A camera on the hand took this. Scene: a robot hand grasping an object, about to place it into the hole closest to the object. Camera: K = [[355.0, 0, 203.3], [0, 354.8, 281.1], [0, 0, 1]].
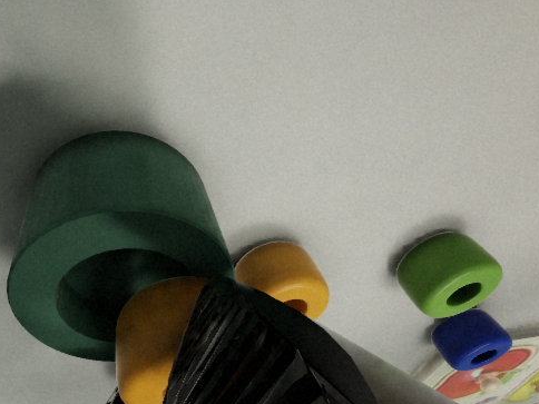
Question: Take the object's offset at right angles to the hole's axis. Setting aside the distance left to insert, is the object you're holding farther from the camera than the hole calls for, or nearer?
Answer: Farther
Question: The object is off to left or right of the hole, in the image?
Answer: Right
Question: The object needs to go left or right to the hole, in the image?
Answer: Left
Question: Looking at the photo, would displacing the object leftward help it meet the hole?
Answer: Yes
